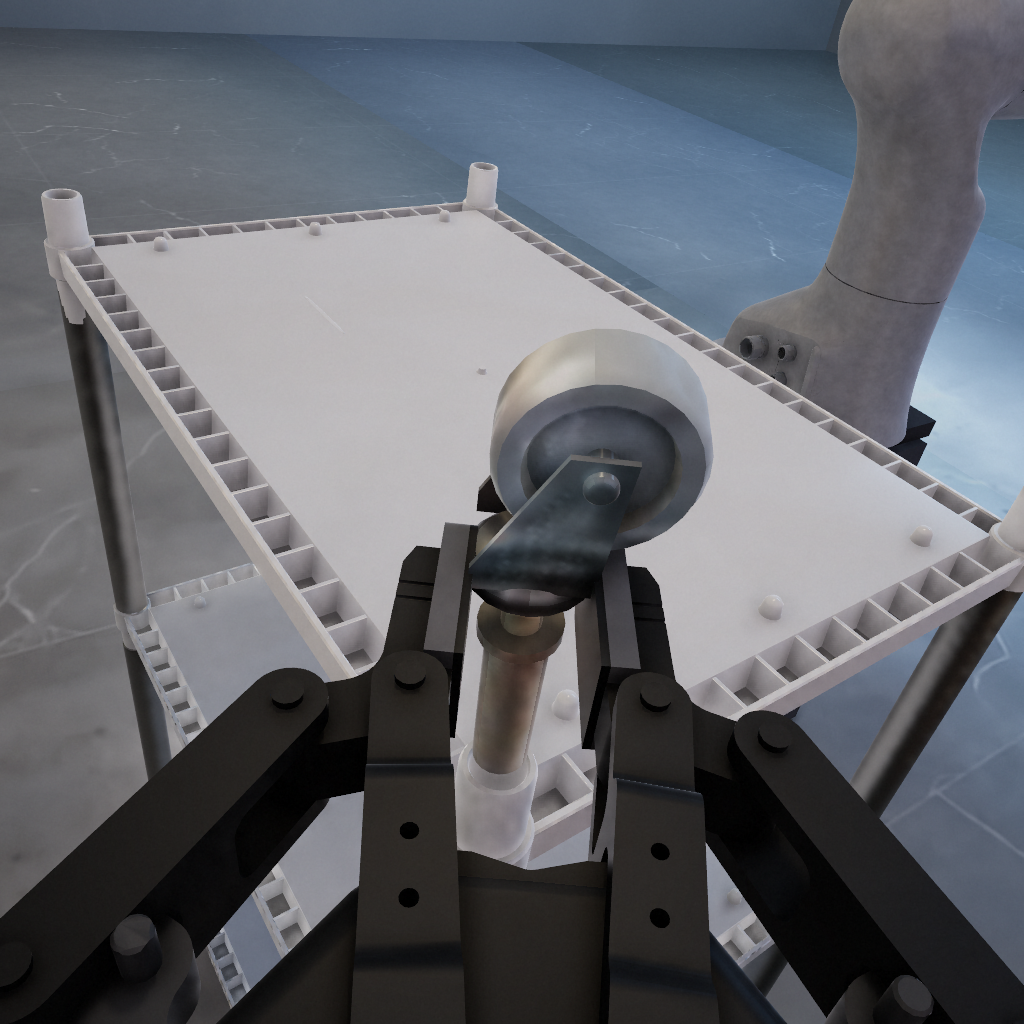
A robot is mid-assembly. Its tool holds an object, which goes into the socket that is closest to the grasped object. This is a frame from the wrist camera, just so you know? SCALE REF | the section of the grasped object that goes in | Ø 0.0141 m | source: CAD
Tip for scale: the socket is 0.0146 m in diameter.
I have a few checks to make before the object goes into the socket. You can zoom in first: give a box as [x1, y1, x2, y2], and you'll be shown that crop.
[400, 570, 640, 810]
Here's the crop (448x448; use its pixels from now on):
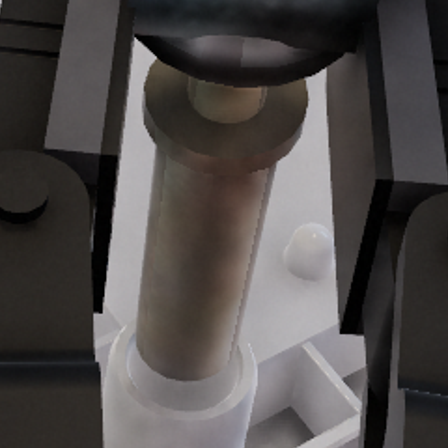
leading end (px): (185, 347)
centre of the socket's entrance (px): (184, 360)
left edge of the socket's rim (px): (128, 349)
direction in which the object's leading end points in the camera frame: [-0.13, 0.73, 0.67]
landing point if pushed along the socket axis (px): (183, 357)
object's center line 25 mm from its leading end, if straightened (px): (209, 220)
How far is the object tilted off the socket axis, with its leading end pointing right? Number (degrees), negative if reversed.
-1
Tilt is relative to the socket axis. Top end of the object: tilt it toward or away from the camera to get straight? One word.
away
